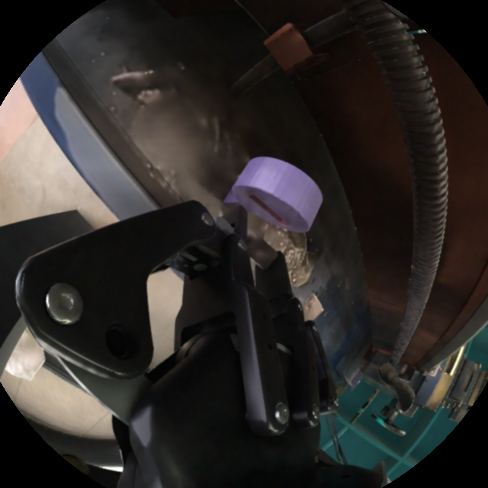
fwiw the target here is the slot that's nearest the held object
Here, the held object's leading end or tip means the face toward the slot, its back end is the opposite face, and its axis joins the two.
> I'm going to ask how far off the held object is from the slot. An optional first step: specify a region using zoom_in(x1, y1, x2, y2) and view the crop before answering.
zoom_in(230, 150, 340, 260)
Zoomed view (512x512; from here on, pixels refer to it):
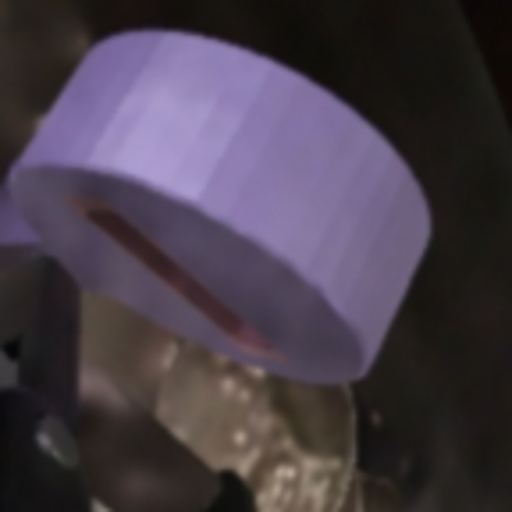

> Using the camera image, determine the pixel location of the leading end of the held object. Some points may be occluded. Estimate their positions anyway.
(121, 394)

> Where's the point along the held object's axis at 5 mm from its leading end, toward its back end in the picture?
(99, 421)

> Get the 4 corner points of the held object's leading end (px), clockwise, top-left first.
(22, 298), (230, 482), (211, 483), (16, 312)

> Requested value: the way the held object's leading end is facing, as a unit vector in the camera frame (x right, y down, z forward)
[0.64, -0.75, 0.14]

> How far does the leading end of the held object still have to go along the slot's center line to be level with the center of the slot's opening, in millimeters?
21.3 mm

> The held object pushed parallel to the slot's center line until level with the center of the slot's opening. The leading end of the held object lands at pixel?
(191, 268)

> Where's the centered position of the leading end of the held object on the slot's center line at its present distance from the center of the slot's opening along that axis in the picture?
(117, 402)

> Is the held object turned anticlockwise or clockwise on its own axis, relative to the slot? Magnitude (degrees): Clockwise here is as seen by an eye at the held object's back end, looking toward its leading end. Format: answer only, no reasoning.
28° anticlockwise

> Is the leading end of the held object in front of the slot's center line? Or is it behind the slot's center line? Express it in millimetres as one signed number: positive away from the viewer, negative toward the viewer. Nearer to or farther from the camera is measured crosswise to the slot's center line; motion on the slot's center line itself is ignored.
-8.5

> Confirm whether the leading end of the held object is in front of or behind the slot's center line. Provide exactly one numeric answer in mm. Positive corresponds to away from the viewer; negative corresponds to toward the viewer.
-8.5

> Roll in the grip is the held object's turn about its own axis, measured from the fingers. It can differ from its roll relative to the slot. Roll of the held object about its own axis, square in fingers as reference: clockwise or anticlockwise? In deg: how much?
25° anticlockwise

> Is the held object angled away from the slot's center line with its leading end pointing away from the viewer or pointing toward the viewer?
away

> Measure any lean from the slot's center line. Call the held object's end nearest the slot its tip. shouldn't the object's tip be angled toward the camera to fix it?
yes

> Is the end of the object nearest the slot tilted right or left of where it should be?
right
